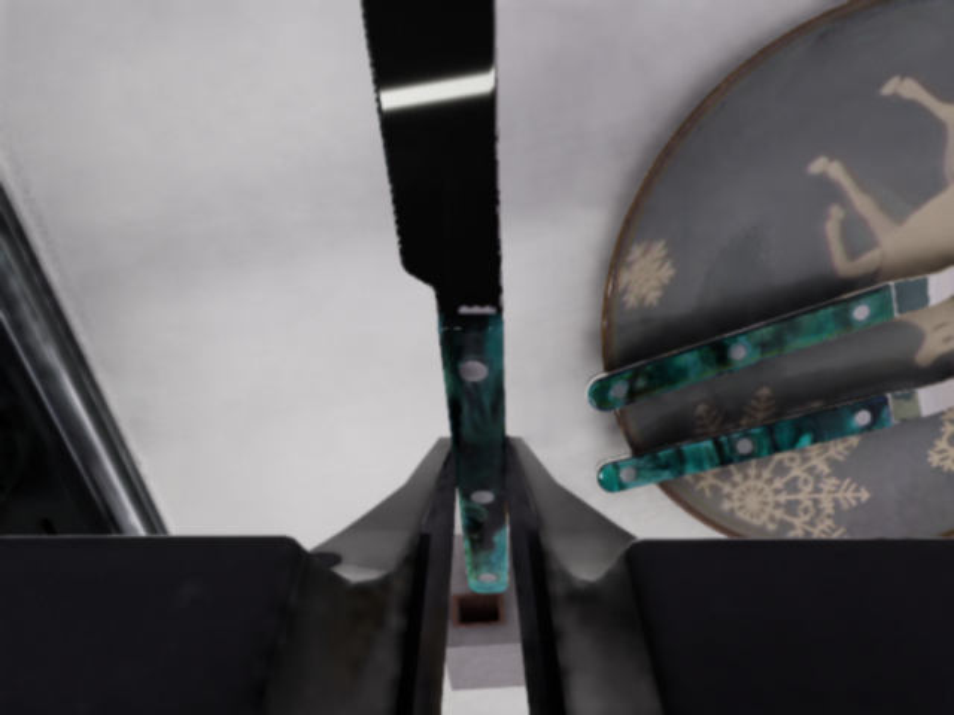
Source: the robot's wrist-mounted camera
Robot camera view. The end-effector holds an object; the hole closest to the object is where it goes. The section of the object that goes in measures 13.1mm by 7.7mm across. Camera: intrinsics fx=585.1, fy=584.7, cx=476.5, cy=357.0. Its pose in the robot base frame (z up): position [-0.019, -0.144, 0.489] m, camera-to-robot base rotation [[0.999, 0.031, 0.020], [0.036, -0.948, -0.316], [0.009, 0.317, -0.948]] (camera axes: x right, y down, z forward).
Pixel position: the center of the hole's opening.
(478,609)
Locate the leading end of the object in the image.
(489,583)
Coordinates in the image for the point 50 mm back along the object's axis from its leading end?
(483,503)
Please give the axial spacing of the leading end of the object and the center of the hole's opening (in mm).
15 mm
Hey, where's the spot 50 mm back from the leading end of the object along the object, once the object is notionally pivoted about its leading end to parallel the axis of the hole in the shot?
(483,501)
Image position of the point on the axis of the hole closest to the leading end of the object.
(476,589)
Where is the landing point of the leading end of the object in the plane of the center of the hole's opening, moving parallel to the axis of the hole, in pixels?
(490,603)
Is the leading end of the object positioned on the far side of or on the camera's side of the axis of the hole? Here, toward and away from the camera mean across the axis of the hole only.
Far side
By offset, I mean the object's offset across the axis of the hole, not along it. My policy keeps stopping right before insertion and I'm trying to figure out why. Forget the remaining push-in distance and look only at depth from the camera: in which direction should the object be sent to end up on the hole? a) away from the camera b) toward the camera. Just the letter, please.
b
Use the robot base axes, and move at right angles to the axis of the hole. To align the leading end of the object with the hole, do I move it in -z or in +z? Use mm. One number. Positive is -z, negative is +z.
-2
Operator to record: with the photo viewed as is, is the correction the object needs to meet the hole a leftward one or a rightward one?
Leftward
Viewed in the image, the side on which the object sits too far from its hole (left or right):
Right
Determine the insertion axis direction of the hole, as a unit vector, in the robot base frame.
[0.08, -0.90, -0.43]
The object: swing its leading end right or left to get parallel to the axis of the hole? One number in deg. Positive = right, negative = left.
0
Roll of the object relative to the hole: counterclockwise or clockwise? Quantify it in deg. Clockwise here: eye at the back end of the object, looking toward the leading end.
Clockwise, 3 degrees
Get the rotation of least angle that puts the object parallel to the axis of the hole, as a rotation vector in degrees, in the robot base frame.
[0, 0, 0]
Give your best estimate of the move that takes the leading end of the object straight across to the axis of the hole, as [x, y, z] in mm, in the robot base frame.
[-4.4, -1.2, 1.7]
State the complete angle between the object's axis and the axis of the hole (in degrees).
1 degree
